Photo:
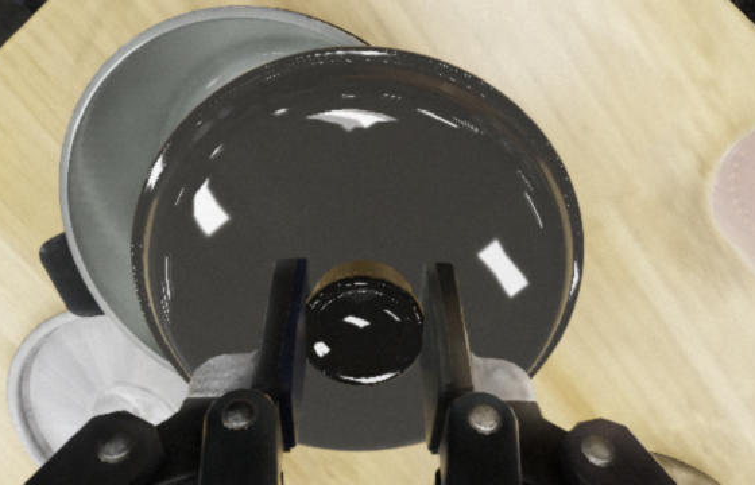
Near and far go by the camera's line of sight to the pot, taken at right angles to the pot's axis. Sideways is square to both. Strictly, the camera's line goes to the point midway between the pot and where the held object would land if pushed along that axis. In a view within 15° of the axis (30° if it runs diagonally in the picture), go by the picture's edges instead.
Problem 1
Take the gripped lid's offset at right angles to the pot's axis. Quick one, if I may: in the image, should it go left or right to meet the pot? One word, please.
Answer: left
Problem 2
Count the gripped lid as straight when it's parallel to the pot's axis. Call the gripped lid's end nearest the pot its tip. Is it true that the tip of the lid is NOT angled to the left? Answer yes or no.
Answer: no
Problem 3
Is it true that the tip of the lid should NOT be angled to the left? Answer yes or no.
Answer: yes
